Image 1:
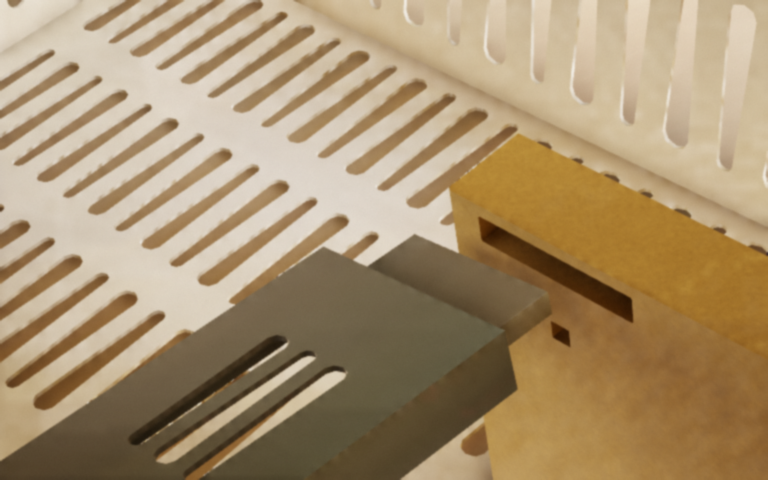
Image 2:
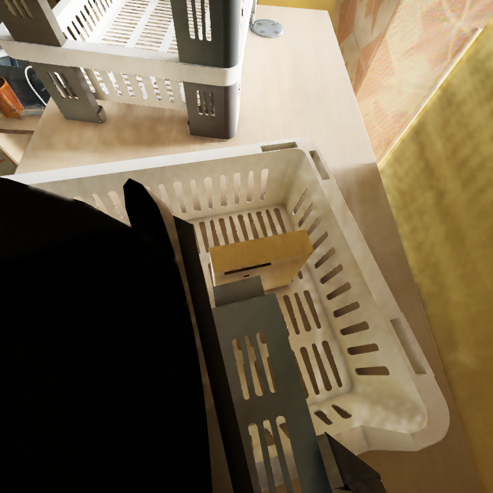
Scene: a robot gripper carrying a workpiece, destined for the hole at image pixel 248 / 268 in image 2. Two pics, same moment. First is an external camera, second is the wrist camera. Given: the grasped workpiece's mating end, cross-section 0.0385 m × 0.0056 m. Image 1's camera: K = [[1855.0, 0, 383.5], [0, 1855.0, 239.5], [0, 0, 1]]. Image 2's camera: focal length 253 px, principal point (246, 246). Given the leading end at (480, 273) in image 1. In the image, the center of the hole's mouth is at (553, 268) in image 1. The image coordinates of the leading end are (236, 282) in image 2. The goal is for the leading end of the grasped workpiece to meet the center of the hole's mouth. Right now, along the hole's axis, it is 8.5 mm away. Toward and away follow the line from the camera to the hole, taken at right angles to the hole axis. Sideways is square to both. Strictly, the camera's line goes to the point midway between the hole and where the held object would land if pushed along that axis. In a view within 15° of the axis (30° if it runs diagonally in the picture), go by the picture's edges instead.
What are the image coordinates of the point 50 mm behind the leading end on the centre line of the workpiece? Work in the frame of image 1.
(290, 408)

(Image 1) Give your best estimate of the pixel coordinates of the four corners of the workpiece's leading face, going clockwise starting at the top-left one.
(413, 233), (547, 291), (552, 315), (418, 255)

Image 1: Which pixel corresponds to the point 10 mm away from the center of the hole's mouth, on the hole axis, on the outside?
(519, 296)

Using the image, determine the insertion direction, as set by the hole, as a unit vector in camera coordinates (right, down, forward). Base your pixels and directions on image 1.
[0.70, -0.54, 0.46]

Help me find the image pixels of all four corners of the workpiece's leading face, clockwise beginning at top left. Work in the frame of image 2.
(212, 287), (260, 275), (260, 277), (213, 289)

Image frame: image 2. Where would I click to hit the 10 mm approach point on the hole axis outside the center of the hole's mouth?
(251, 280)

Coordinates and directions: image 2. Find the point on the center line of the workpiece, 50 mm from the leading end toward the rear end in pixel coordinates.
(251, 348)

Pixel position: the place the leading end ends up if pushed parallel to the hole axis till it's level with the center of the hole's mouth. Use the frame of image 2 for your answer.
(234, 272)

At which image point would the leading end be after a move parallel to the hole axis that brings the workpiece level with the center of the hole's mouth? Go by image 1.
(509, 249)

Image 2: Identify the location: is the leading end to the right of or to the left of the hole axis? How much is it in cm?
left, 1.2 cm

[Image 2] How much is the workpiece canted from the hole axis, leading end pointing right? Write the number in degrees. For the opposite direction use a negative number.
1.4

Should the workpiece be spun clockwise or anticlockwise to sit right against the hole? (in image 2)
clockwise

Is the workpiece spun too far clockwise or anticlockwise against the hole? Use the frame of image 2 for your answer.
anticlockwise

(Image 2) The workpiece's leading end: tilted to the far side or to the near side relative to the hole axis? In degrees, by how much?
far side, 3.2°

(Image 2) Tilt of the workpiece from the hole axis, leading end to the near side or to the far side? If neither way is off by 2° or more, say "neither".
far side

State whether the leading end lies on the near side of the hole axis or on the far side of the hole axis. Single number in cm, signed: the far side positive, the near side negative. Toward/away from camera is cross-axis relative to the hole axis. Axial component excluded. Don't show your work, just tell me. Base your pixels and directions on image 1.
0.8

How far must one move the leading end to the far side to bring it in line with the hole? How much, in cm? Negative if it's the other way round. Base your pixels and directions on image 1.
-0.8
